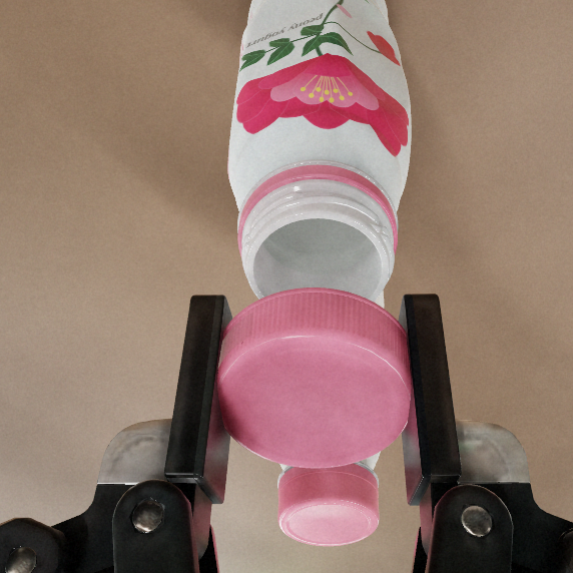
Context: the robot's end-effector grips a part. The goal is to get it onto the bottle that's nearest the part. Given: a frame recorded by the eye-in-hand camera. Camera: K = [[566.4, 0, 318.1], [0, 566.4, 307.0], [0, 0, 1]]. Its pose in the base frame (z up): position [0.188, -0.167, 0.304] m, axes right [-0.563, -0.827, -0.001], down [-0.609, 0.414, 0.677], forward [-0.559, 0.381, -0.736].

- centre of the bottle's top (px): (317,272)
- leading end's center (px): (314,366)
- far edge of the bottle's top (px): (317,324)
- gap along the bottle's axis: 26.7 mm
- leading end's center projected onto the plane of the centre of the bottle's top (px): (315,283)
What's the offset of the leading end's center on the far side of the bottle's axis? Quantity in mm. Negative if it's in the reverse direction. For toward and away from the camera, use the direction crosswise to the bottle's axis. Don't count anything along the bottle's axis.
+3.5
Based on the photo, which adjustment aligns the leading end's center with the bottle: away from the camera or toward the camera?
toward
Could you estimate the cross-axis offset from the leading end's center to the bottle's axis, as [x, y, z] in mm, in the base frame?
[2.6, -2.4, 0.0]
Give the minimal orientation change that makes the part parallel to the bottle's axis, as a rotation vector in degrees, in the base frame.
[-2, -4, 0]
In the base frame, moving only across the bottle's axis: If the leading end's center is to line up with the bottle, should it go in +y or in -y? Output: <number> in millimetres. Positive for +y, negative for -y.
-2.4
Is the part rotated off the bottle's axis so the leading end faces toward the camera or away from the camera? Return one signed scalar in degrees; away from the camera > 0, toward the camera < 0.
+4.6
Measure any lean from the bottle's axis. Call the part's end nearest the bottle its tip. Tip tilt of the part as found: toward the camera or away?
As found, the tip is tilted 4.6° away from the camera.
